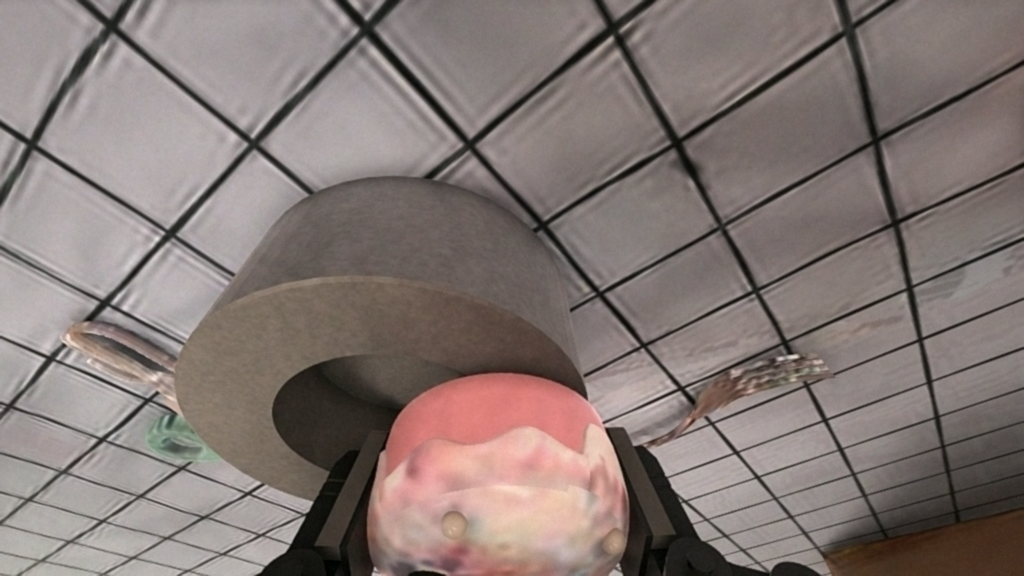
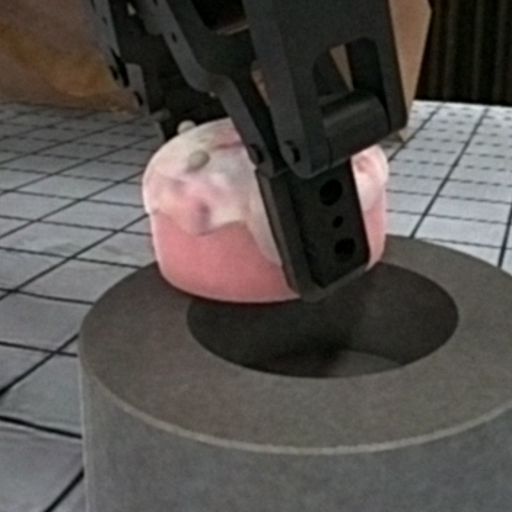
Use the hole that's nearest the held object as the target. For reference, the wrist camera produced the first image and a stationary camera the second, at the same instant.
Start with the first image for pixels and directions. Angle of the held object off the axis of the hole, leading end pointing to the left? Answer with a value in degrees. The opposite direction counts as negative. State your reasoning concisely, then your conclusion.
Leading end at [498, 442]
30 mm back along its center line: [500, 547]
If it were straight, that would be at [499, 552]
The difference has a component of 0.6 px to the left
At about 4.0 px/mm, that's 0.6 / 4.0 = 0.2 mm
Its back end leans asin(0.2 / 30) = 0° that way
So: 0
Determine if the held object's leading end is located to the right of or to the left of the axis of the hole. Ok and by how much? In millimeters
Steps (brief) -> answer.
Leading end at [498, 442], hole at [394, 430]
Gap along the axis ≈ 3.1 mm
Pushed straight in, it lands at [497, 433]
Its miss has a component of 103.4 px to the right
Scale that way ≈ 3.3 px/mm
Offset = 103.4 / 3.3 = 31.3 mm
So: Right, 31.3 mm
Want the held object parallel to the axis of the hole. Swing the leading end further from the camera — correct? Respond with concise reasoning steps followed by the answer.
Leading end at [498, 442]
30 mm back along its center line: [500, 547]
If it were straight, that would be at [499, 552]
The difference has a component of 4.0 px nearer to the camera
At about 1.63 px/mm, that's 4.0 / 1.63 = 2.5 mm
Its back end leans asin(2.5 / 30) = 5° that way, so its leading end points further from the camera
So: No
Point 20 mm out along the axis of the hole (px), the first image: [381, 497]
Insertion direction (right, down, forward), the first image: [-0.04, -0.64, 0.77]
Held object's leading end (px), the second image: [274, 254]
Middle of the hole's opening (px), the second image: [324, 306]
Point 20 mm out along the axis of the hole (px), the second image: [326, 232]
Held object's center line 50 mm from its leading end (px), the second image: [261, 85]
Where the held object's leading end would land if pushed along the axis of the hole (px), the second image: [274, 264]
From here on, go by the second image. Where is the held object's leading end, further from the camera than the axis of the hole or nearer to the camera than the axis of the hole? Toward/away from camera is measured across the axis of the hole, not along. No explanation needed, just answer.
Further
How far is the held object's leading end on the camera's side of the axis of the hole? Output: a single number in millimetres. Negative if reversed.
-28.1
